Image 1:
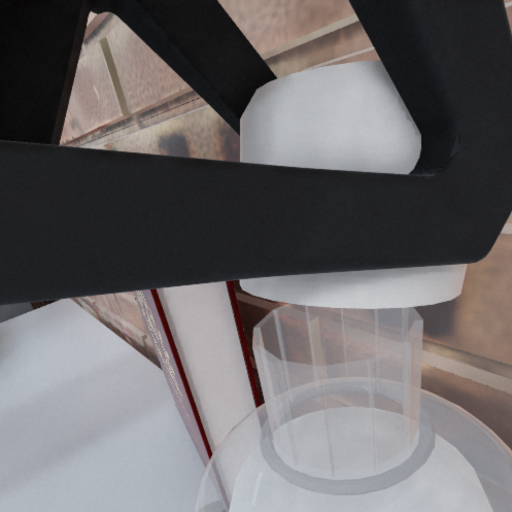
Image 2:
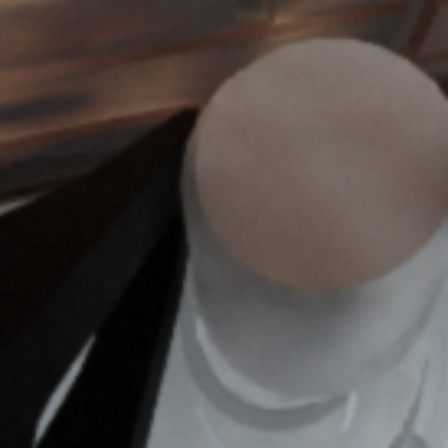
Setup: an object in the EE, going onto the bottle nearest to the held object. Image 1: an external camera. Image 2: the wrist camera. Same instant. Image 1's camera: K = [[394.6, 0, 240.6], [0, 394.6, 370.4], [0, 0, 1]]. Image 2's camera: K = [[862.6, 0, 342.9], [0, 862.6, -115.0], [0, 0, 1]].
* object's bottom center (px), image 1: [344, 284]
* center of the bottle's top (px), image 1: [331, 323]
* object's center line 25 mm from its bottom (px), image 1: [358, 123]
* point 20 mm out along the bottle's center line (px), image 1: [321, 218]
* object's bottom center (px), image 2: [319, 254]
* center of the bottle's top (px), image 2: [299, 279]
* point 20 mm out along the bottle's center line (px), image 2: [313, 256]
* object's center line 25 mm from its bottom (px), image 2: [326, 169]
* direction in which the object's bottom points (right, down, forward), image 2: [-0.06, 0.72, 0.69]
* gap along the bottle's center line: 8 mm
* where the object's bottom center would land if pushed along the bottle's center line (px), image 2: [313, 263]
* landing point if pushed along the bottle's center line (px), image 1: [347, 323]
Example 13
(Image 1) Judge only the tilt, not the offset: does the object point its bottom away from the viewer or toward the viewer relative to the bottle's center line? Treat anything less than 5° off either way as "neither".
toward
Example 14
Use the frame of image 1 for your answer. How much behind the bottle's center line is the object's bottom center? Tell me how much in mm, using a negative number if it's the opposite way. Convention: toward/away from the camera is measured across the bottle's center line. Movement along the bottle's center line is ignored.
-1
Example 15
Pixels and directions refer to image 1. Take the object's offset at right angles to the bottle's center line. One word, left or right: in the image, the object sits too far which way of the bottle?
right
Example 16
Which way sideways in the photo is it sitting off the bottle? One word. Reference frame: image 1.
right
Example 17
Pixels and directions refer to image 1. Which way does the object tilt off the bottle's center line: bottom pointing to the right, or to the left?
left
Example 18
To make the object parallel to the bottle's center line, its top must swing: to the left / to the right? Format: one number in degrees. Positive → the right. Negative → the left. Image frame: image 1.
-9
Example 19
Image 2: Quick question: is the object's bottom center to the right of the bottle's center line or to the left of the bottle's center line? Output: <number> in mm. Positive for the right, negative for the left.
+2
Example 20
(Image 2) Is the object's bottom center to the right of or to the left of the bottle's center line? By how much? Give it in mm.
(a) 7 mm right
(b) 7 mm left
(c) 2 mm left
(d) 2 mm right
d
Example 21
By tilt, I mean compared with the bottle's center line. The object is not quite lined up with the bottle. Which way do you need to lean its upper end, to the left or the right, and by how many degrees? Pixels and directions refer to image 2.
To the right, 4°
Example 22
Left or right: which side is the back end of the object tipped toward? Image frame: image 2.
Left
